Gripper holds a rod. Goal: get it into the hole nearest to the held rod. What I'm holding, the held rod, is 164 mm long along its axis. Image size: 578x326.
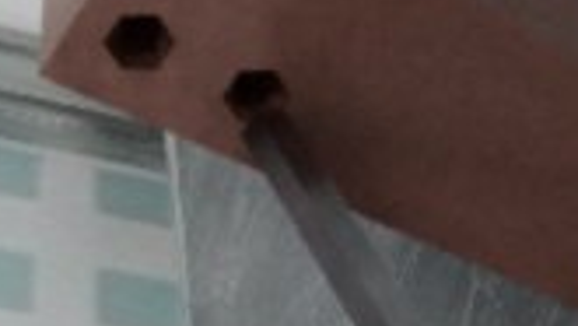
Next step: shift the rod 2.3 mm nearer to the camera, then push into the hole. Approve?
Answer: Not yet. Tilt the rod's tail end 12.9° to the left and 4.2° nearer to the camera, pivoting on its leading end. Then make that move, and guide it straight in.
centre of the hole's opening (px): (256, 96)
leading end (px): (267, 130)
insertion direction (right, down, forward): [-0.25, -0.45, 0.86]
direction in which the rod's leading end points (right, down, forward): [-0.47, -0.46, 0.76]
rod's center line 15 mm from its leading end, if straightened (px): (286, 226)
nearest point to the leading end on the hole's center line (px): (259, 110)
